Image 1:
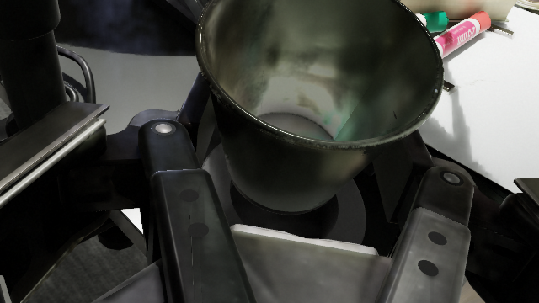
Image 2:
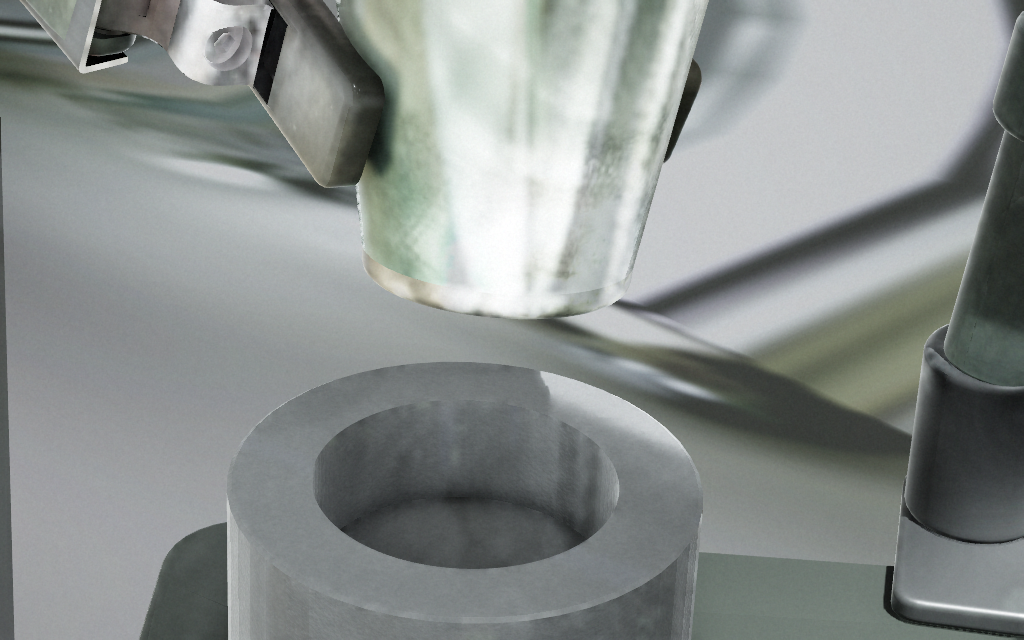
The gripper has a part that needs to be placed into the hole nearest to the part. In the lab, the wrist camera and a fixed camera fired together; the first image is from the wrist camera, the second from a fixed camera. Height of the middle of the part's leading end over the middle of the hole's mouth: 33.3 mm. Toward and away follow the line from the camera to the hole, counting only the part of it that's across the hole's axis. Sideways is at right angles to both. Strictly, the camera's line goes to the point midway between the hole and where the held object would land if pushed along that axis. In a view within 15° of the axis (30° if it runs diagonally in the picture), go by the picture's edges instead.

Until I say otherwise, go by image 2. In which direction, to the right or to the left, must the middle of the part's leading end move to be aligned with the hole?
left

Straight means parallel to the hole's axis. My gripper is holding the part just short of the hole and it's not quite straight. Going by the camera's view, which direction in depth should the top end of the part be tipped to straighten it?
Toward the camera

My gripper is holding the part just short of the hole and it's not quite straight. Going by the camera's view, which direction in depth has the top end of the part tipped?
Away from the camera

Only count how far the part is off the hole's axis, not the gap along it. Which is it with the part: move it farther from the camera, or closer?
Move it closer to the camera, 13.8 mm.

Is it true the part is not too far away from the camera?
No

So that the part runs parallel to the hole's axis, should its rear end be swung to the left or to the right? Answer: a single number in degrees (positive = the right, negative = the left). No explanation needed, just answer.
-2

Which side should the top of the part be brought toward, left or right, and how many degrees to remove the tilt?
Left, 2°
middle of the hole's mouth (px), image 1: (285, 195)
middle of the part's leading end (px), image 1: (284, 162)
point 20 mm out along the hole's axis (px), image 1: (299, 170)
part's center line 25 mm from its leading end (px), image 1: (296, 125)
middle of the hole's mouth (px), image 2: (465, 480)
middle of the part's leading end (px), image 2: (495, 278)
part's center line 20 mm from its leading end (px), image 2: (505, 168)
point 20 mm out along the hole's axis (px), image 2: (469, 383)
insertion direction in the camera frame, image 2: [-0.04, 0.87, 0.49]
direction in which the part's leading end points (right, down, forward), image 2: [-0.09, 0.94, 0.32]
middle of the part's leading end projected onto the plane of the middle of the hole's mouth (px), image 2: (488, 439)
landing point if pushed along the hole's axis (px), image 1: (262, 206)

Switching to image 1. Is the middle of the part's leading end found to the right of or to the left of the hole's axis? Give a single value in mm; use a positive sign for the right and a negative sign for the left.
-7.0

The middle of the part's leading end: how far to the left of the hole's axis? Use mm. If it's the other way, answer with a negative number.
7.0
